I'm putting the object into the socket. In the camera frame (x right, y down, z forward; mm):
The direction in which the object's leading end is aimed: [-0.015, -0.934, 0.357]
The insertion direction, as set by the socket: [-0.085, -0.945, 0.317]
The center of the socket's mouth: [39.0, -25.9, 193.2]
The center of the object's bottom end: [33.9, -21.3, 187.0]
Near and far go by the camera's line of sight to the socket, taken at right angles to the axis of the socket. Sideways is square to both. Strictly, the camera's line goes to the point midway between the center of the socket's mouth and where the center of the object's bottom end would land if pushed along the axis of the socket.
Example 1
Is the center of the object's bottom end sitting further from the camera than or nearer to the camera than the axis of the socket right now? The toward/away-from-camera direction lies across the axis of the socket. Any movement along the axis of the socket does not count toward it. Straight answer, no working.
Nearer
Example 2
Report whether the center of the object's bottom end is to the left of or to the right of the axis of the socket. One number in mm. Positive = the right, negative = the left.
-4.4
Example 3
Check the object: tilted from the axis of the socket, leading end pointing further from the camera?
Yes
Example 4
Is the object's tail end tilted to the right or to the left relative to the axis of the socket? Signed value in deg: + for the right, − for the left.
-3
